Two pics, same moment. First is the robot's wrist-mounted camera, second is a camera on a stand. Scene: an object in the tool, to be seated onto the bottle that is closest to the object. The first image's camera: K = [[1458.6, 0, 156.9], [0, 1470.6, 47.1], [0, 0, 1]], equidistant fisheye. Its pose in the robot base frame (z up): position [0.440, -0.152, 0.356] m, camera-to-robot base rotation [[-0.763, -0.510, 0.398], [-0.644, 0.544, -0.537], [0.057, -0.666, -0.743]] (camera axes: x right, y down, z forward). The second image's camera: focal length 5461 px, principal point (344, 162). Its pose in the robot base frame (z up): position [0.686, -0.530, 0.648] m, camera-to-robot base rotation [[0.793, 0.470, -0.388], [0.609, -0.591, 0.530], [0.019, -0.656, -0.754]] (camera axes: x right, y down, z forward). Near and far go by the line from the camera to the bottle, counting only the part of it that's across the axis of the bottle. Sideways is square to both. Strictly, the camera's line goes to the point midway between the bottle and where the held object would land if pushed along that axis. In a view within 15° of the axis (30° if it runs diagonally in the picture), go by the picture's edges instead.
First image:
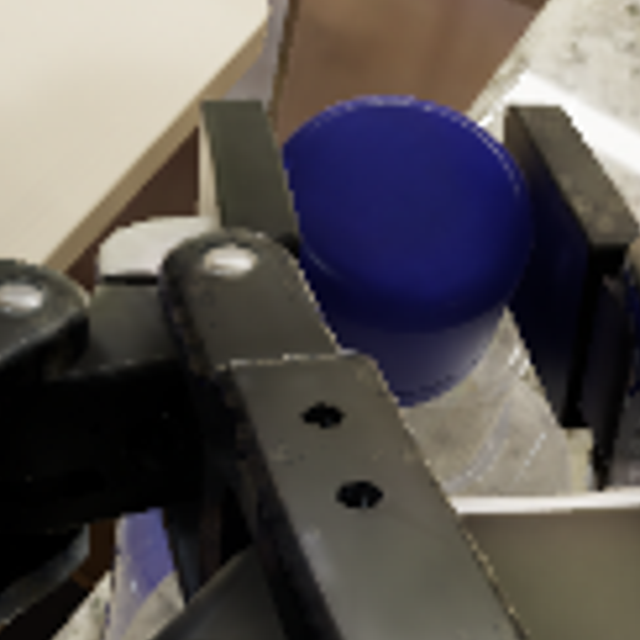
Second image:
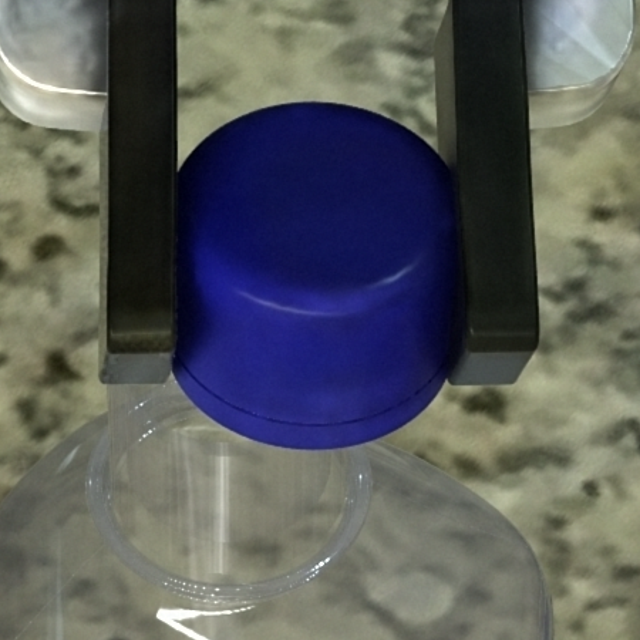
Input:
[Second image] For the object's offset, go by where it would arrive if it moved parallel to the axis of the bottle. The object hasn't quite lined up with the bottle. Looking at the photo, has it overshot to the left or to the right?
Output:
It has overshot to the right.

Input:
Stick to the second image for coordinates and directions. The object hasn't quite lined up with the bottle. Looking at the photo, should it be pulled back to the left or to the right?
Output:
It should be pulled back to the left.

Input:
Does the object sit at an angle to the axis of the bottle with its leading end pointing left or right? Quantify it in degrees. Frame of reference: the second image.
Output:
left, 1.3°

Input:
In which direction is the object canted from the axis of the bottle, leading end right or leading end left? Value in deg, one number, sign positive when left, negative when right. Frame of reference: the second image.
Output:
1.3

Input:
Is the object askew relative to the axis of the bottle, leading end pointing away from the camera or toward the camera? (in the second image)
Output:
toward

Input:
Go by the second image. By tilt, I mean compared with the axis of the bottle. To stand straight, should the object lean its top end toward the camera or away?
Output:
toward
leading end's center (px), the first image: (373, 298)
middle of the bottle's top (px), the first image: (436, 316)
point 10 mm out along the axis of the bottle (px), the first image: (454, 271)
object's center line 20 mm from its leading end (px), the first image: (402, 204)
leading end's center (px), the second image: (309, 341)
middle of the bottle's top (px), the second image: (227, 360)
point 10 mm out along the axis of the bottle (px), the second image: (227, 298)
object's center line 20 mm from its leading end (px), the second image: (316, 209)
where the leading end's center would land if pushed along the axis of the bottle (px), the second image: (308, 361)
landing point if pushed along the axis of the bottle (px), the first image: (368, 313)

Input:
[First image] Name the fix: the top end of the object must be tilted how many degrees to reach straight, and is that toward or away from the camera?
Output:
2.4 degrees away from the camera

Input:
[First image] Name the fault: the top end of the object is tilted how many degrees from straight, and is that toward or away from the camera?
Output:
2.4 degrees toward the camera
